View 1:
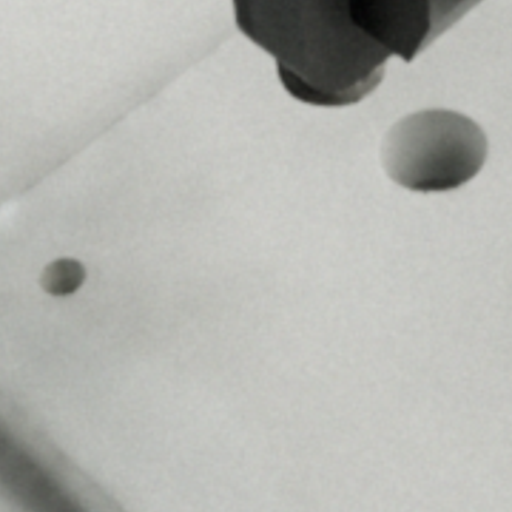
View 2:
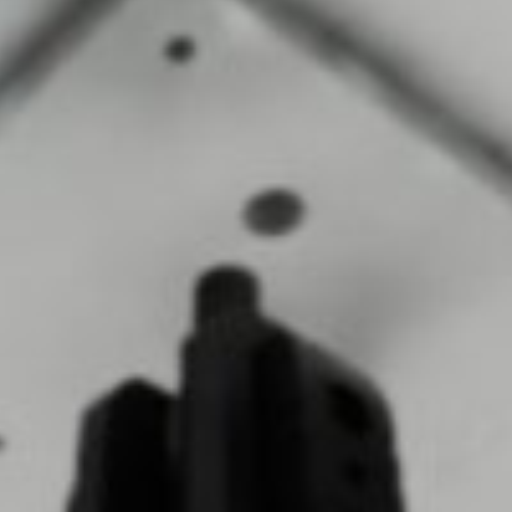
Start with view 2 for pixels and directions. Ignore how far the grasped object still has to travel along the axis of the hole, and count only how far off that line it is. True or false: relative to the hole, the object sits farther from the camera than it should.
False
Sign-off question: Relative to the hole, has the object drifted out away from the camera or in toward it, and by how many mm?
In toward the camera, 6.9 mm
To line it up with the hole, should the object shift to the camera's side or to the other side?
the other side
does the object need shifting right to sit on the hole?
yes
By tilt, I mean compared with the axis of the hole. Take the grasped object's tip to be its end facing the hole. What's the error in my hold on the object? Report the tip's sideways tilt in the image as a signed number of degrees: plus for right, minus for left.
5.6°
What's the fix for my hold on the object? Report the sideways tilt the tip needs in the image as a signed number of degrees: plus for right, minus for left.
-5.6°
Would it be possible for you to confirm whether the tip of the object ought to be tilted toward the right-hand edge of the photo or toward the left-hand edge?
It ought to be tilted toward the left-hand edge.
